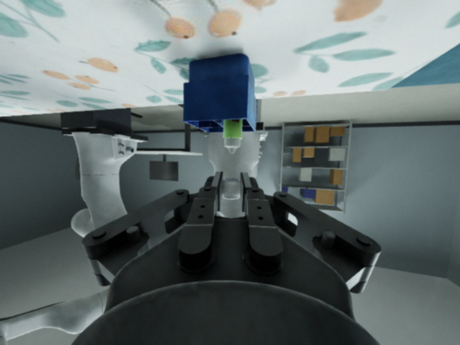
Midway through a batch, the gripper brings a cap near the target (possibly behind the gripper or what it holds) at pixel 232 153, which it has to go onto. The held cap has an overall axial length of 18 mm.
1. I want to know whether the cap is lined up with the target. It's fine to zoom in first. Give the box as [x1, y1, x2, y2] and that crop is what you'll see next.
[180, 120, 280, 220]
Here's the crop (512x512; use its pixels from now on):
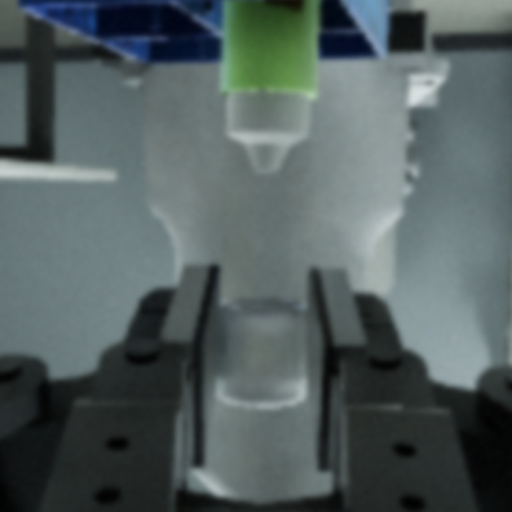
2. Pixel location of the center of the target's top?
(266, 170)
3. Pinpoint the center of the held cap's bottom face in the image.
(263, 303)
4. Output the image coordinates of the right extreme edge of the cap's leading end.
(309, 304)
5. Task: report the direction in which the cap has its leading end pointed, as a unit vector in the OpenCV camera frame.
[0.02, -1.00, -0.09]
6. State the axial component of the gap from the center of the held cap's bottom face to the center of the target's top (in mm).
25.5 mm
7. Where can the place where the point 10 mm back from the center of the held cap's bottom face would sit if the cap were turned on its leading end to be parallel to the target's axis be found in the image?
(261, 354)
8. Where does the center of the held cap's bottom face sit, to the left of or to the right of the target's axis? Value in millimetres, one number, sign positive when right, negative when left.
-0.1
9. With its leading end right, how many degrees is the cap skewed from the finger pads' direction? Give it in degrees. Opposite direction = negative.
0.2
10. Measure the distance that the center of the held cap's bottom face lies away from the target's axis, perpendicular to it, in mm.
3.9 mm
